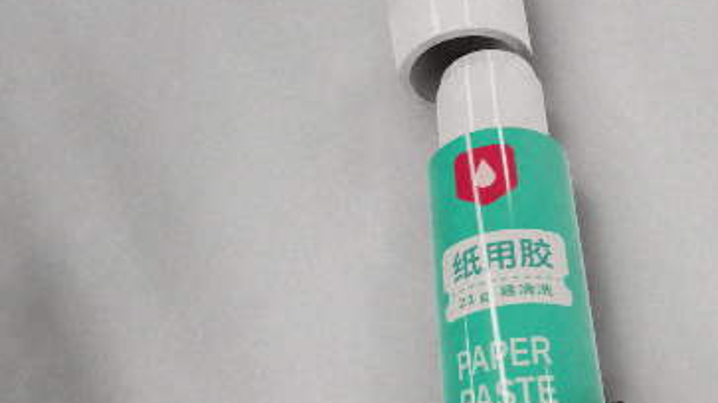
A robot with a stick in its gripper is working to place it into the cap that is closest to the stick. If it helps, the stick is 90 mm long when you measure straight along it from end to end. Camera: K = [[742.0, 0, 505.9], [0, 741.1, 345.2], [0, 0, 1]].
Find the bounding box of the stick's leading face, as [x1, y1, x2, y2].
[440, 49, 535, 115]

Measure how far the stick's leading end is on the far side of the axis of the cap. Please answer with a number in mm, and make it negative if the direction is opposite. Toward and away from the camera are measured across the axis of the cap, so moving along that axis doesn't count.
0.5

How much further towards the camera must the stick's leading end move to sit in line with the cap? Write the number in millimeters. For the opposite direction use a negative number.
0.5

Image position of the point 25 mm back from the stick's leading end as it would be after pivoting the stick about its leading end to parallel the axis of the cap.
(508,206)

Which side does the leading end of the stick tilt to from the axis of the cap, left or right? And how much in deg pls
2.6° right

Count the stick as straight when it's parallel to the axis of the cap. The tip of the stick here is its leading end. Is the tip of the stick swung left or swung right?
It's swung right.

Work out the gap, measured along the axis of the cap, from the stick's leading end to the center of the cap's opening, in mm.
2.5

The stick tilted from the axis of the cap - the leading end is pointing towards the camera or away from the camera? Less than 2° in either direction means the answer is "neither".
away

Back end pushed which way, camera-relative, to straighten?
Away from the camera.

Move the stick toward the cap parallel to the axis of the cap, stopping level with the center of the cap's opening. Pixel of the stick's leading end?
(485,72)

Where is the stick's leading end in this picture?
(487,84)

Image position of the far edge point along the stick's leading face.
(492,114)

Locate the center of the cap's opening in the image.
(466,74)

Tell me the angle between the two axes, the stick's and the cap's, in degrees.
6.8
